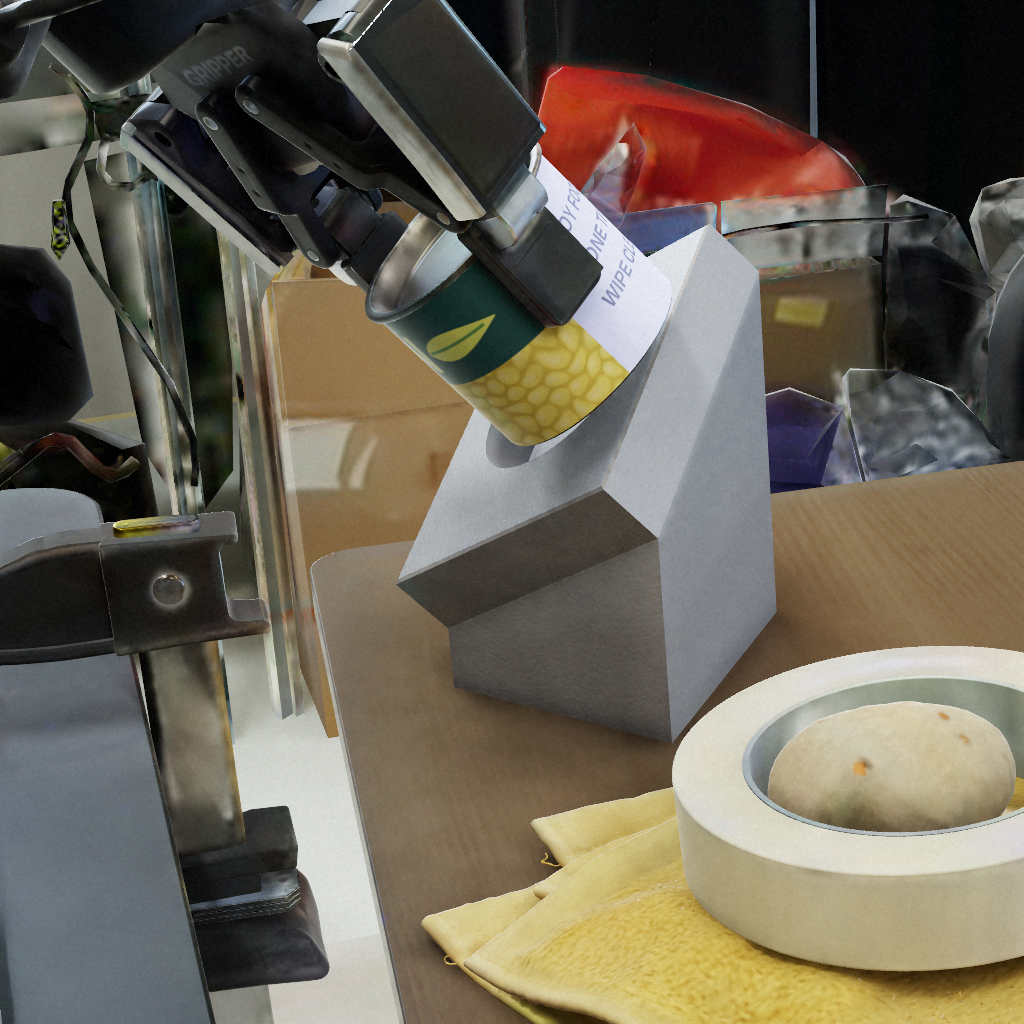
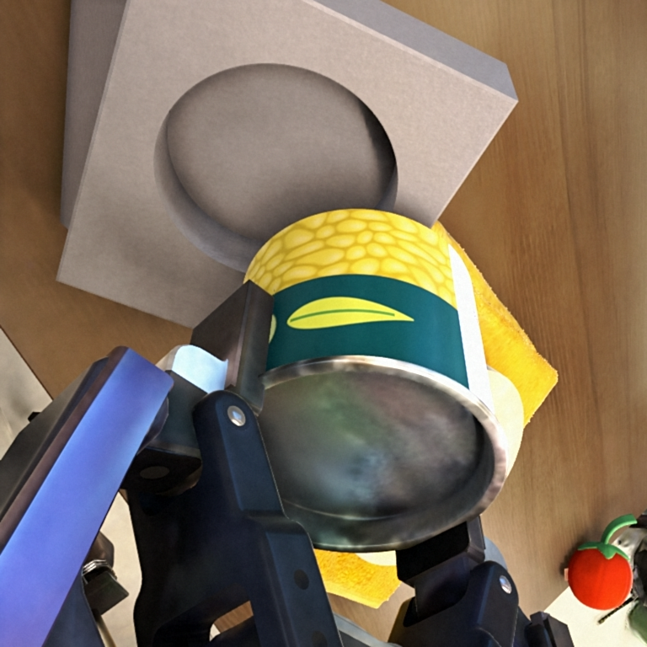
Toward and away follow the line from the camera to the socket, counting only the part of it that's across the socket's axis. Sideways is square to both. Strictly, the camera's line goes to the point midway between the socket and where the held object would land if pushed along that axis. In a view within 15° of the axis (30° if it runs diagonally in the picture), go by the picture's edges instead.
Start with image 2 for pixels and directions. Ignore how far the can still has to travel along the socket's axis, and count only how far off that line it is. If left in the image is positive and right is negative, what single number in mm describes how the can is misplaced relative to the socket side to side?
-25.0 mm

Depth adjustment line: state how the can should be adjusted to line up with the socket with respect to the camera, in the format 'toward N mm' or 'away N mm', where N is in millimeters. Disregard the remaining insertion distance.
toward 28.1 mm
